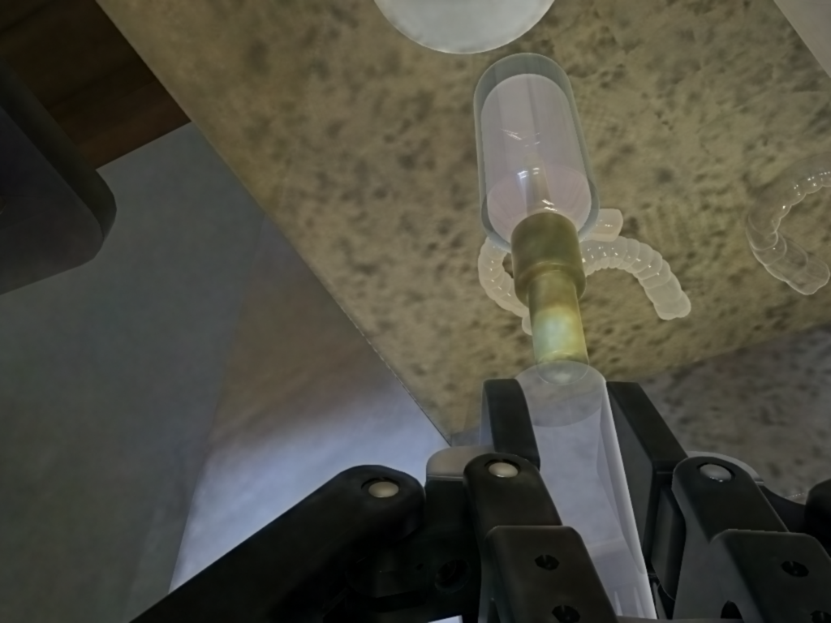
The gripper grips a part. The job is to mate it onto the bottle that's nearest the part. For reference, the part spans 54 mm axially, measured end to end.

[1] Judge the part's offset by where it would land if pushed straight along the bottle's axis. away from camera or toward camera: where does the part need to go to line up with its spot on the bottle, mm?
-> away from camera, 9 mm
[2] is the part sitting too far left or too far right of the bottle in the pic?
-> too far left
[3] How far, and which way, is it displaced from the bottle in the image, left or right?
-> 2 mm left
